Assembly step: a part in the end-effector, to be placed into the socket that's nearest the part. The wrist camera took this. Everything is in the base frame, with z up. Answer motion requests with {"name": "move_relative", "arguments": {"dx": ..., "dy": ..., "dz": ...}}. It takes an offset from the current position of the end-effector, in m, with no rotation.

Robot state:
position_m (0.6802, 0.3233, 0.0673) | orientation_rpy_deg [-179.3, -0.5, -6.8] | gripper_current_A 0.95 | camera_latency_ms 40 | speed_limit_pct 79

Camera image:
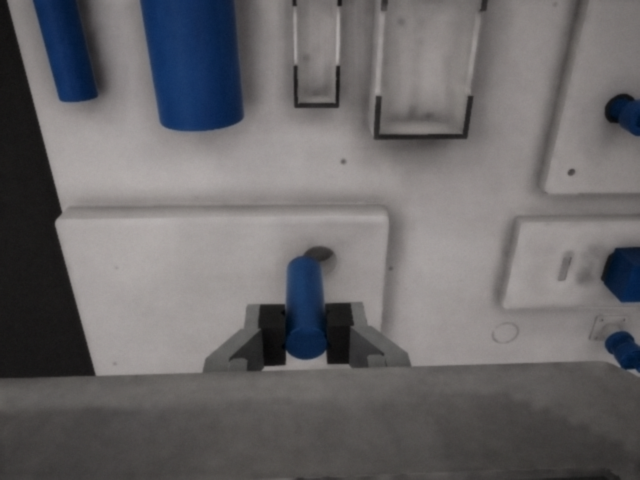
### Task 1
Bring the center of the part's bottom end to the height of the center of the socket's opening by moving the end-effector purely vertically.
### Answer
{"name": "move_relative", "arguments": {"dx": 0.0000, "dy": 0.0000, "dz": -0.0128}}
